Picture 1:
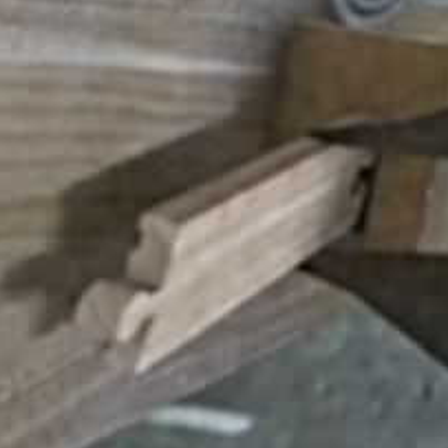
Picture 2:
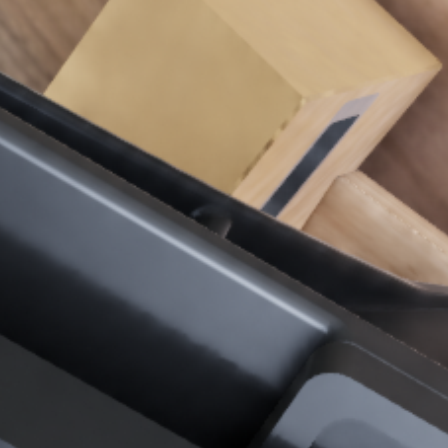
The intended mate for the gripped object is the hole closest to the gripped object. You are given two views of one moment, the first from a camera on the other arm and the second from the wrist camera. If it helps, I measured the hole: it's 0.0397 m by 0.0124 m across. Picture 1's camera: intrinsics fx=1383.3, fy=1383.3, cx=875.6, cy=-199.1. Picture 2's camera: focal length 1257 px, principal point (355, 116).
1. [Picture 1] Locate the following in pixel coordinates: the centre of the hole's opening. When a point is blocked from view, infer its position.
(356, 182)

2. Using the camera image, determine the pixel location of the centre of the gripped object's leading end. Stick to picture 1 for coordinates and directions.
(355, 167)

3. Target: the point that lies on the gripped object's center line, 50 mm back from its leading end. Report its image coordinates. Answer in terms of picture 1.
(299, 200)

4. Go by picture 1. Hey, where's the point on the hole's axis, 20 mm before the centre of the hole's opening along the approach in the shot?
(339, 188)

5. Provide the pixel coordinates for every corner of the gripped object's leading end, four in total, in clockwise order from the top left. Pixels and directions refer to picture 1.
(356, 110), (386, 119), (355, 224), (324, 215)

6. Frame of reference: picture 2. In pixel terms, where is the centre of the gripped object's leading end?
(284, 263)

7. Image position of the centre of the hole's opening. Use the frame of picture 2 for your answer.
(276, 204)

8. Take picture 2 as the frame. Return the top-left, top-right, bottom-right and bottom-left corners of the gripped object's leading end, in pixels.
(336, 172), (357, 167), (235, 346), (210, 361)

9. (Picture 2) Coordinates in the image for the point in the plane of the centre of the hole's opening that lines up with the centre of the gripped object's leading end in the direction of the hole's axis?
(252, 231)

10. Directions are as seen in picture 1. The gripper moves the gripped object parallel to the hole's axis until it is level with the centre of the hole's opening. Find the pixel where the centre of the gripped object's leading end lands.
(362, 165)

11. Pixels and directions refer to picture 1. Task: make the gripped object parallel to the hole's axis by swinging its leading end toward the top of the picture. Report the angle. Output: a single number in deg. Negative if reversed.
-5

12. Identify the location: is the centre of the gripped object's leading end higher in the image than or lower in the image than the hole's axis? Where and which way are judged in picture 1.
higher

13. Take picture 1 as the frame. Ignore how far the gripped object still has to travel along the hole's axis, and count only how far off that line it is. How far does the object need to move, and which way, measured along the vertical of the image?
5 mm toward the bottom

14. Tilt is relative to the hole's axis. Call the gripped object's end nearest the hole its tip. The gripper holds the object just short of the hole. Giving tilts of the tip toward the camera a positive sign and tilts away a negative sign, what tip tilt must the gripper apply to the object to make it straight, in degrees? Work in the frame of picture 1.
-5°

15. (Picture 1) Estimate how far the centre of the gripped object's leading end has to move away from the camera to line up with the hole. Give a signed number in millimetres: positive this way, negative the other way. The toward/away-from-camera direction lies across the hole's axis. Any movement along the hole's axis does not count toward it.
+4

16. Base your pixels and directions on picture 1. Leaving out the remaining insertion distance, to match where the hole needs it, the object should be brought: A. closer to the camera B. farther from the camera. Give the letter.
B

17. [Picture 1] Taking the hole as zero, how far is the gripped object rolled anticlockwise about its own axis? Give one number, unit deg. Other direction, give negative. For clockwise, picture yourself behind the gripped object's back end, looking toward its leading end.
-7

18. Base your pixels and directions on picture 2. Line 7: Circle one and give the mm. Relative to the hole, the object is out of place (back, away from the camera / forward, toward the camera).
Back, away from the camera, 2 mm

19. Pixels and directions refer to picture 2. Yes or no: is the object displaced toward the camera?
No
